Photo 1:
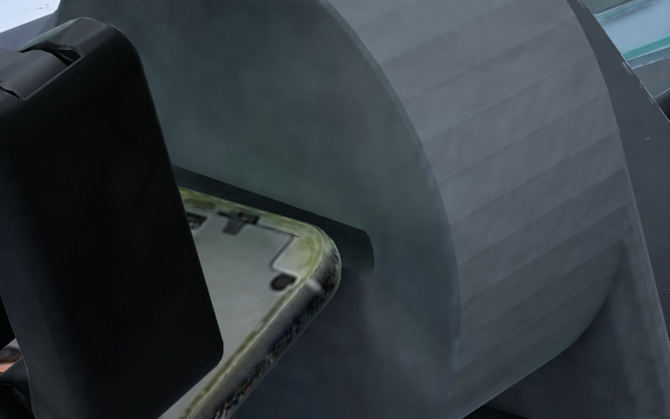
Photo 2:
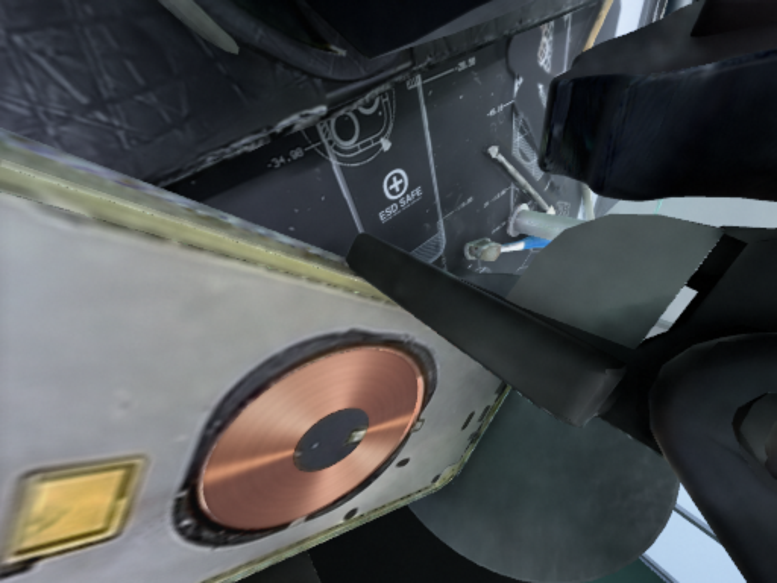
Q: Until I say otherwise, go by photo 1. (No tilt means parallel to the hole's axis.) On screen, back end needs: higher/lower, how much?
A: Higher, 18.2°
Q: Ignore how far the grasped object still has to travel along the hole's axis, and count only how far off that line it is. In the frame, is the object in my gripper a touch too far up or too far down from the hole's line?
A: up
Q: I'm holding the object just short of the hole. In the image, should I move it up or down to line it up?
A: down
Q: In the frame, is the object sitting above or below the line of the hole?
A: Above
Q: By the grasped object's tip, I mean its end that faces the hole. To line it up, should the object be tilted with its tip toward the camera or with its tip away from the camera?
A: Tilt it 5.6° with its tip away from the camera.
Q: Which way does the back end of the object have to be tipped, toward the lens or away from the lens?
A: Toward the lens
